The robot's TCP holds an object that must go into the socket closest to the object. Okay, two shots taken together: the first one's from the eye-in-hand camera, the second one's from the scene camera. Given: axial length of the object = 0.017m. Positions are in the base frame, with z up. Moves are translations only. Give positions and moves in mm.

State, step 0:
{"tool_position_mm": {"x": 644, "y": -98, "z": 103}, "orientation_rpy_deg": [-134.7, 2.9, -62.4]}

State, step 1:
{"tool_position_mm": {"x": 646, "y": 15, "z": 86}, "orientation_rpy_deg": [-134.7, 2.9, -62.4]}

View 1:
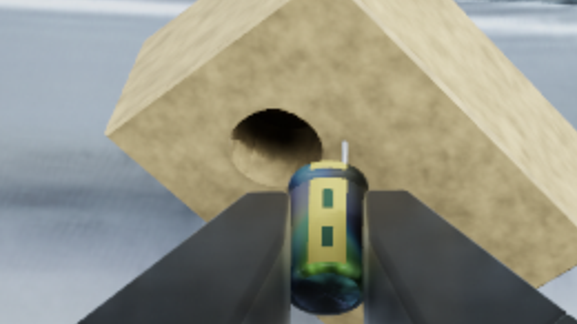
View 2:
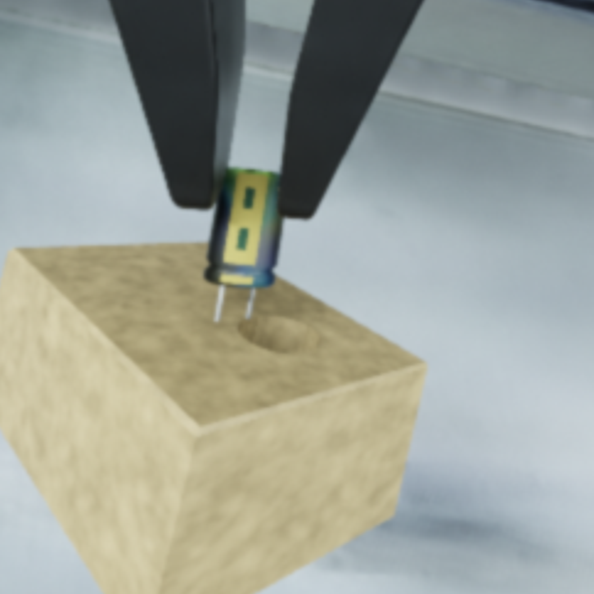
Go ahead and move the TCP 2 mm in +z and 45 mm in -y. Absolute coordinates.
{"x": 646, "y": -30, "z": 88}
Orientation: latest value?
[-134.7, 2.9, -62.4]
